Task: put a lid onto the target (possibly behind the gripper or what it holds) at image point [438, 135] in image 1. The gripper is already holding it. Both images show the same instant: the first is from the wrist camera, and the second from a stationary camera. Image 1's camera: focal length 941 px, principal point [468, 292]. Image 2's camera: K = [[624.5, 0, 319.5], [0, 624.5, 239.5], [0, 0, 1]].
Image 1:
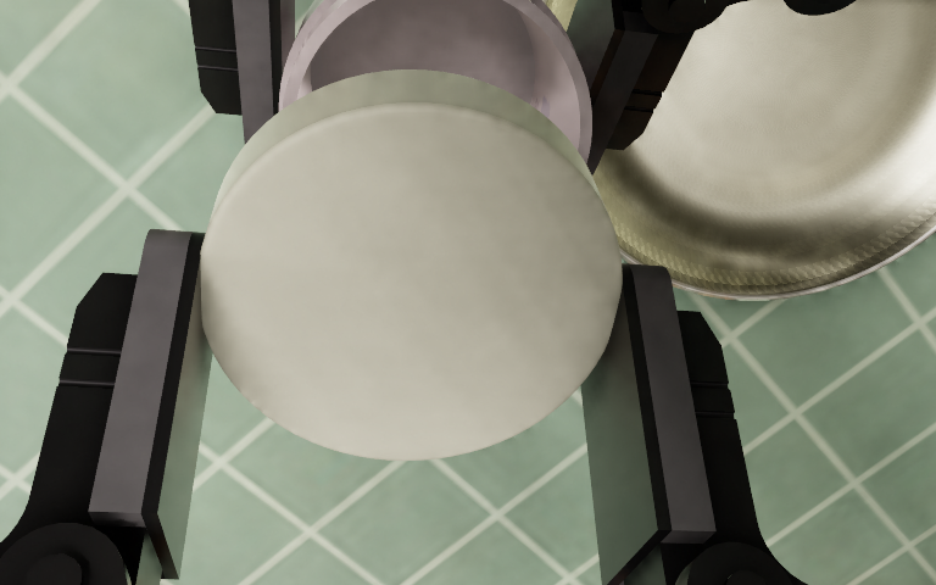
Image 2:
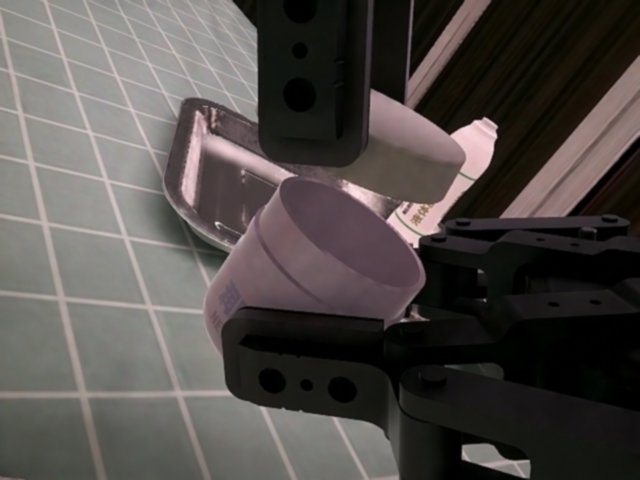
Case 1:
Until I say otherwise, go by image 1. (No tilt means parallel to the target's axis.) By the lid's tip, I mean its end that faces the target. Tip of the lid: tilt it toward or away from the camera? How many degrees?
Away, 7.8°
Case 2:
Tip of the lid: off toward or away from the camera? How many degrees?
Toward, 7.8°
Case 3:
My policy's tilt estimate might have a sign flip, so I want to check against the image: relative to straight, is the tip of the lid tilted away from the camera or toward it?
The tip is tilted toward the camera.
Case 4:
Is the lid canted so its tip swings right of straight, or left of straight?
Right
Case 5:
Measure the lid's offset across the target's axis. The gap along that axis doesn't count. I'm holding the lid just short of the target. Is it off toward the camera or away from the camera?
It's off away from the camera.
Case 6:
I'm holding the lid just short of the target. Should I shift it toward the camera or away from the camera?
I should shift it toward the camera.
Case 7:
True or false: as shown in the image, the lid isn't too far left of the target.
False
